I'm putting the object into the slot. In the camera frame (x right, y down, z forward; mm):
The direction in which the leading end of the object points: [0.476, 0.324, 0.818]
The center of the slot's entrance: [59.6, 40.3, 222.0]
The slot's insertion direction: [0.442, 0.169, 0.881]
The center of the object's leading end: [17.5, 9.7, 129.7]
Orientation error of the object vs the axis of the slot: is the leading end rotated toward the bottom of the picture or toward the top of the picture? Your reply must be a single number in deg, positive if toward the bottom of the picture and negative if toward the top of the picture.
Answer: 9
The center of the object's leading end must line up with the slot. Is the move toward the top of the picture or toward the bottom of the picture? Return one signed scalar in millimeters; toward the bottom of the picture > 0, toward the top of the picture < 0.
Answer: 12.8
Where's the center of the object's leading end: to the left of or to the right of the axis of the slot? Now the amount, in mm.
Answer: 4.9 mm right
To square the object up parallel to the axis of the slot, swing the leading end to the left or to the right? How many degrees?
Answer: 3° left
